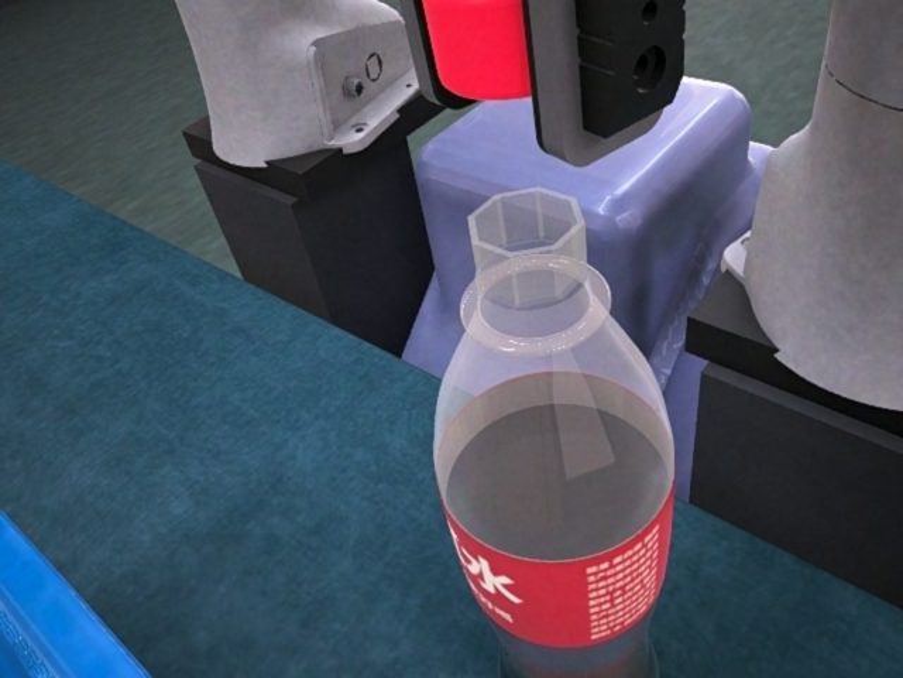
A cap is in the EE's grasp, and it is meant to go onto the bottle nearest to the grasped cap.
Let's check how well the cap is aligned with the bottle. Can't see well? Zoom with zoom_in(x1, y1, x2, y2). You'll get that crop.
zoom_in(340, 0, 720, 380)
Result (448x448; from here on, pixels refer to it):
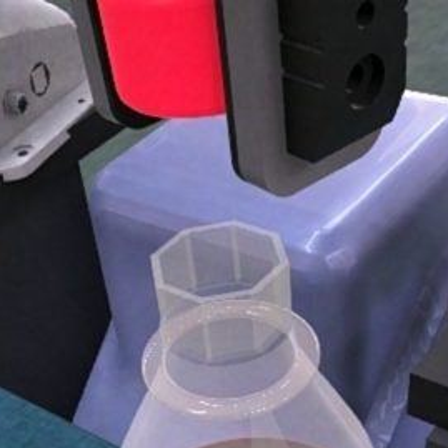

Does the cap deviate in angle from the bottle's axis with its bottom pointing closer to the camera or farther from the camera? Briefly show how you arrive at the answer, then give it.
If it were straight, the cap would be seen about 66° from end-on
It's seen about 69° from end-on
Its upper end leans 69 - 66 = 3° farther from the camera, so its bottom points closer to the camera
Final answer: Closer

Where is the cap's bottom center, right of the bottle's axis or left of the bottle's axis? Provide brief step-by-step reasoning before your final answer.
Bottom at (217, 78), bottle at (217, 259)
Gap along the axis ≈ 31.5 mm
Pushed straight on, it lands at (234, 257)
Its miss has a component of 16.4 px right
Scale that way ≈ 5.96 px/mm
Offset = 16.4 / 5.96 = 2.8 mm
Final answer: Right

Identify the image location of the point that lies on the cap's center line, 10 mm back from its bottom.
(207, 7)

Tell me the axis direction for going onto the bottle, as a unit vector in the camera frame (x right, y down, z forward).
[0.16, 0.72, 0.68]

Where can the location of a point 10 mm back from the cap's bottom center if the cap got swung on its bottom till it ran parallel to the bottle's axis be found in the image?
(210, 8)

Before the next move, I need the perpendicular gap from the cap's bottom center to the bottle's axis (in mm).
2.8 mm
